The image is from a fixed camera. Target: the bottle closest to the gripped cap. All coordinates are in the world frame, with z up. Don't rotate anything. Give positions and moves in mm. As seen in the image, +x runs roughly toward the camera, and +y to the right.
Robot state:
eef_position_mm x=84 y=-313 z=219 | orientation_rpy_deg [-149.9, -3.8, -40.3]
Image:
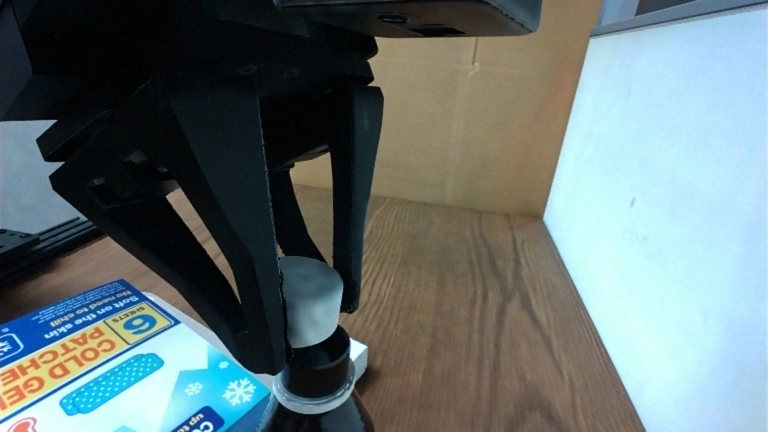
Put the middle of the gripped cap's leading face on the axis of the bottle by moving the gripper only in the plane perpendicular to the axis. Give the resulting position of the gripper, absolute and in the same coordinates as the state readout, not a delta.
x=82 y=-305 z=219
